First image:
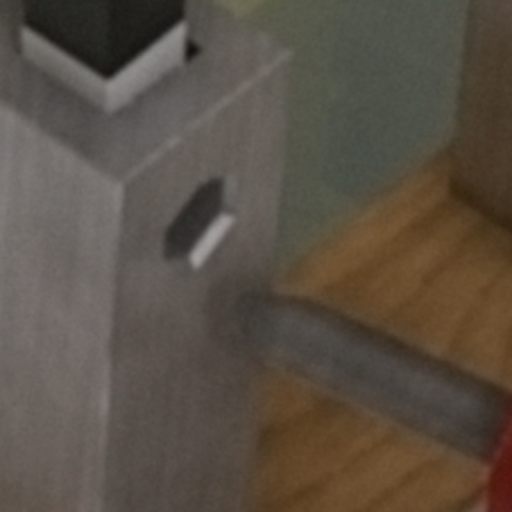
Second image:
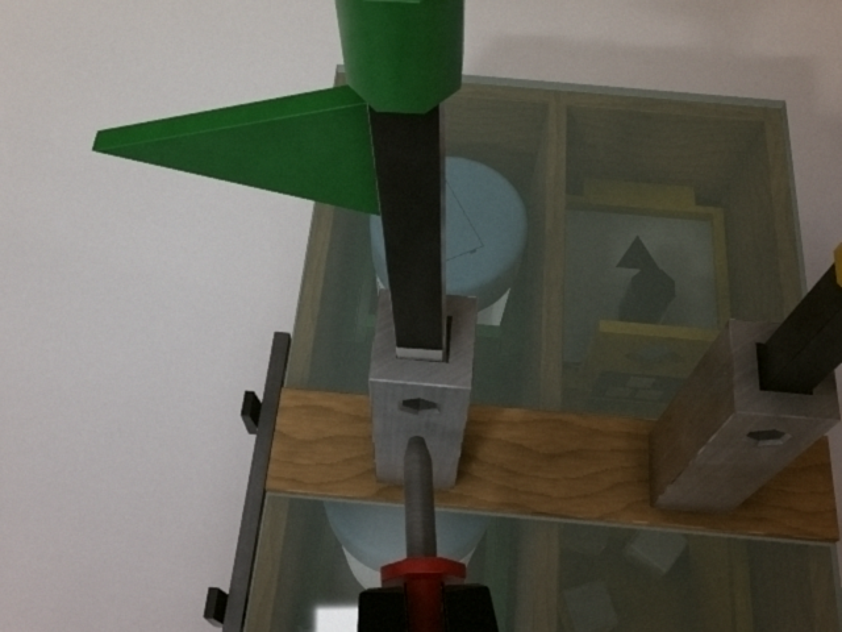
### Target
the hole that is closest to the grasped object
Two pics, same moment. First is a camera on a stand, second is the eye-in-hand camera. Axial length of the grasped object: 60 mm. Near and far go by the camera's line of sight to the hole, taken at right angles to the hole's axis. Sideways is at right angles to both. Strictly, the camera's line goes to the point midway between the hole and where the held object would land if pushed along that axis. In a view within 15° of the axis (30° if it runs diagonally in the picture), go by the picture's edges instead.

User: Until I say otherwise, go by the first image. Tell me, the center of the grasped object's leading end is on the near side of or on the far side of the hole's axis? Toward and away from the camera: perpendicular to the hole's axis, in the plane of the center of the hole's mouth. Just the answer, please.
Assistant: Far side
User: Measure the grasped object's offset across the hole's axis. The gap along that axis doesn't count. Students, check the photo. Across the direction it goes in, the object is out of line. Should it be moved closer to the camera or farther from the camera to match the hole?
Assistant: Closer
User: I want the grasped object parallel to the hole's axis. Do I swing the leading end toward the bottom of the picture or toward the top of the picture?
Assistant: Up
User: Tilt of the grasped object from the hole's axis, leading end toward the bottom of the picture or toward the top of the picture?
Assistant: Down
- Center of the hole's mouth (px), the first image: (199, 224)
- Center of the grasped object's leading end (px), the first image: (240, 309)
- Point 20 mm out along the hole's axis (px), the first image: (398, 358)
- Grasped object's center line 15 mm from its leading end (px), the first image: (405, 385)
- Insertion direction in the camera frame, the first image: [-0.75, -0.47, 0.46]
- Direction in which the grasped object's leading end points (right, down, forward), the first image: [-0.83, -0.35, 0.43]
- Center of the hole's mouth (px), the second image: (419, 406)
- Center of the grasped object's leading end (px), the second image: (416, 438)
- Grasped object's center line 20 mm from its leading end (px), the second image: (420, 533)
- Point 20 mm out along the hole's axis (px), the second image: (410, 503)
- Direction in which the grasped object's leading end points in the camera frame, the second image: [-0.05, -0.86, 0.51]
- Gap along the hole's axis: 4.7 mm
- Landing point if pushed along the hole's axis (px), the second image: (418, 417)
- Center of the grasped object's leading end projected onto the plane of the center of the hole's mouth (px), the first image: (194, 278)
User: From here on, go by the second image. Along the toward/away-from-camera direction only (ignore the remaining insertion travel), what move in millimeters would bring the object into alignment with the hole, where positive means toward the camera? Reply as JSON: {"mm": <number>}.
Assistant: {"mm": 6.0}
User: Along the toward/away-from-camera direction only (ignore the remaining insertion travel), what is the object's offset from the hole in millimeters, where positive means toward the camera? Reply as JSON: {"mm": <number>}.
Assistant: {"mm": -6.0}
